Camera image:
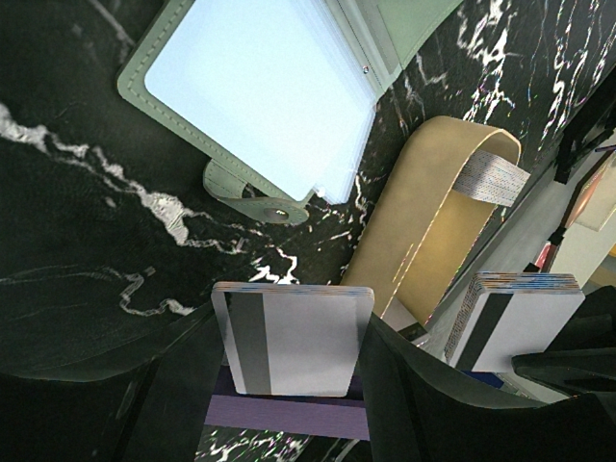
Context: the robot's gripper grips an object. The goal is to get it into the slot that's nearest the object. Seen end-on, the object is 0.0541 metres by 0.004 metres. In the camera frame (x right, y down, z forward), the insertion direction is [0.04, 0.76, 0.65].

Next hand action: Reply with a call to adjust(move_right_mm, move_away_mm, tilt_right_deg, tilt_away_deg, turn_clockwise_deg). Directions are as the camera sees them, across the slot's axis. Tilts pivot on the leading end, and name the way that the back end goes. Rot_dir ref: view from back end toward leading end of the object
adjust(12.8, 0.6, -4, 4, 5)

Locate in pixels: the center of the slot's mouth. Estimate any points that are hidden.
(317, 389)

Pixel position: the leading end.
(291, 391)

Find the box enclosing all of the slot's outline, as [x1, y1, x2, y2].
[260, 378, 374, 401]

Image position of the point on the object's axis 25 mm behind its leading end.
(292, 369)

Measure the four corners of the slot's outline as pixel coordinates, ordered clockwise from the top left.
(263, 378), (373, 387), (374, 401), (260, 392)

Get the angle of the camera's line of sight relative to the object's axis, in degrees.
21

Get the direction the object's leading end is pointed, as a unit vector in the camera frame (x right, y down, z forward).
[-0.04, 0.72, 0.69]

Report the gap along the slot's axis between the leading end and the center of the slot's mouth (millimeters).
3.5

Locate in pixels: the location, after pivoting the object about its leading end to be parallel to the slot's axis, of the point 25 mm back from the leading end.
(287, 366)

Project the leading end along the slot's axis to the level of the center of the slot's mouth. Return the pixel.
(292, 394)
